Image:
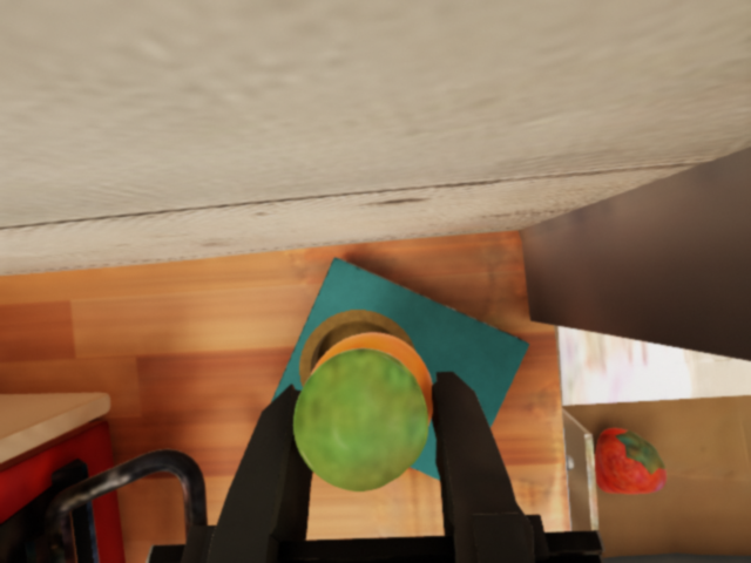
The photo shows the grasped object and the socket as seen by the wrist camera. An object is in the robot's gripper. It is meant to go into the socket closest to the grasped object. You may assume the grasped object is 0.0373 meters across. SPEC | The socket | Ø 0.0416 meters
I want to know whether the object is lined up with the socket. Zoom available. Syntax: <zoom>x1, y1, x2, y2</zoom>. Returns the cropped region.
<zoom>280, 240, 520, 480</zoom>
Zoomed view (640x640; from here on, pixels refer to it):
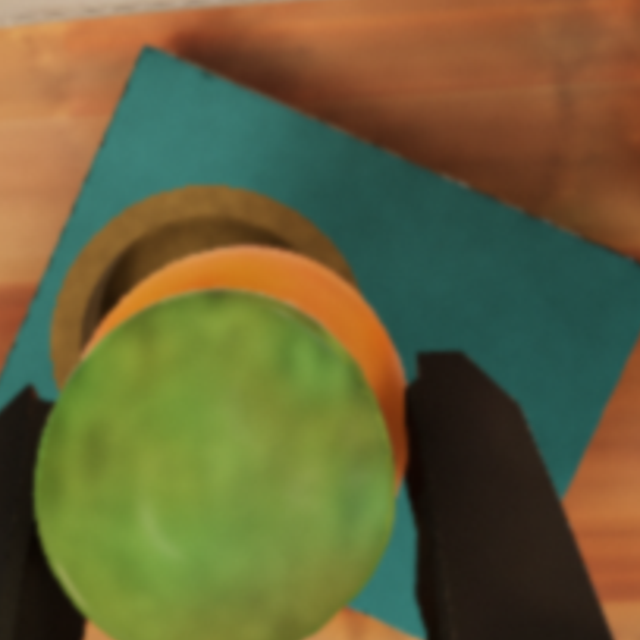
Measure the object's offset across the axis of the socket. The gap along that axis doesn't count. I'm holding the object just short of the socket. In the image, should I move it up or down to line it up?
down
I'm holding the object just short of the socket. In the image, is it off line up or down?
up
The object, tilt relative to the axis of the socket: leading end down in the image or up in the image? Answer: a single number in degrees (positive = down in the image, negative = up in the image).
6
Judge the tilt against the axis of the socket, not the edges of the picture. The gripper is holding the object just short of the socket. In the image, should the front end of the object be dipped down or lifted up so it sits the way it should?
up
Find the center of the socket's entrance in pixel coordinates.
[209, 345]
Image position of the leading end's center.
[250, 396]
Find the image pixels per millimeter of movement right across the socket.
6.2
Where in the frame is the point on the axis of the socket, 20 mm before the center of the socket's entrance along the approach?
[194, 377]
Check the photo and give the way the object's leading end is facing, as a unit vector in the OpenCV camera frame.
[0.07, 0.08, 0.99]
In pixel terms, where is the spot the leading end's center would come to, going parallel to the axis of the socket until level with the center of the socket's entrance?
[267, 324]
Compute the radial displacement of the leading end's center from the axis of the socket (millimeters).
10.0 mm
